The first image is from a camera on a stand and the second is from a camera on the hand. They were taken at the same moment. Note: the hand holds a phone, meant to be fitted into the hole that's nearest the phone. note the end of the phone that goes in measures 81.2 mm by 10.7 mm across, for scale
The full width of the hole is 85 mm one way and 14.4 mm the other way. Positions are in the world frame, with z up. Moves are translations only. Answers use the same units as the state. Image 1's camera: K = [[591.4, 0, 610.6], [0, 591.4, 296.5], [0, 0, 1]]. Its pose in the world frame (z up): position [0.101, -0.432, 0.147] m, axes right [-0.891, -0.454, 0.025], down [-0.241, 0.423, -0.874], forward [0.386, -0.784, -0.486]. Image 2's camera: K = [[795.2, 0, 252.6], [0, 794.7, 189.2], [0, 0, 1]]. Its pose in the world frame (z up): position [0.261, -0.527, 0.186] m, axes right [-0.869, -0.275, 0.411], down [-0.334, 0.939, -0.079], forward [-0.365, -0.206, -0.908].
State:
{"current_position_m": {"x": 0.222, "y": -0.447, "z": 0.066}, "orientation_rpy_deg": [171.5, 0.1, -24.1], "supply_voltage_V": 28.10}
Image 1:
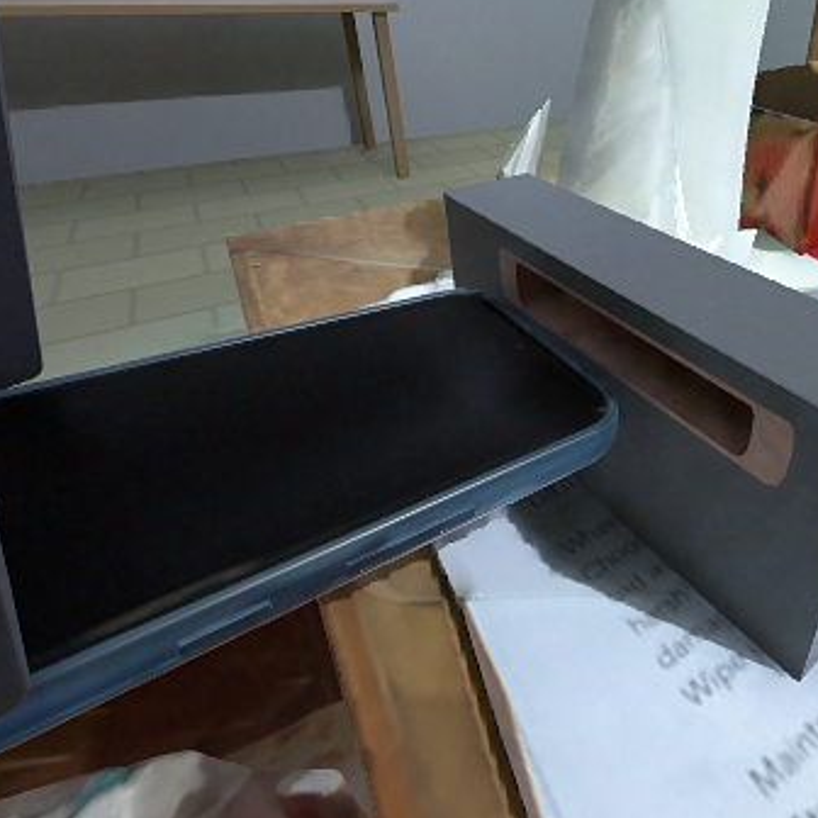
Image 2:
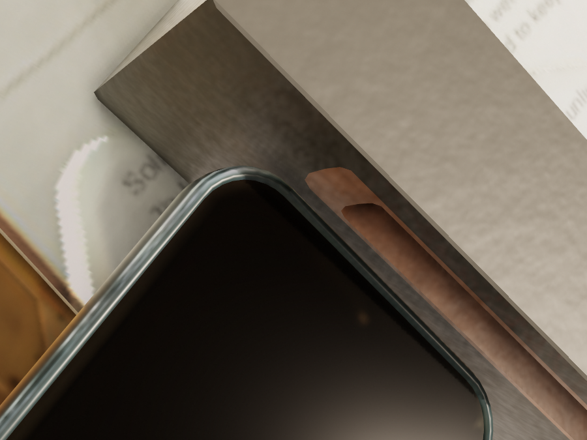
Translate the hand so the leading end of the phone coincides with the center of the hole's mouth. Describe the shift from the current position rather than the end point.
{"x": -0.024, "y": 0.006, "z": 0.013}

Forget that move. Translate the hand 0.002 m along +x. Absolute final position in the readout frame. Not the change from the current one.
{"x": 0.224, "y": -0.447, "z": 0.066}
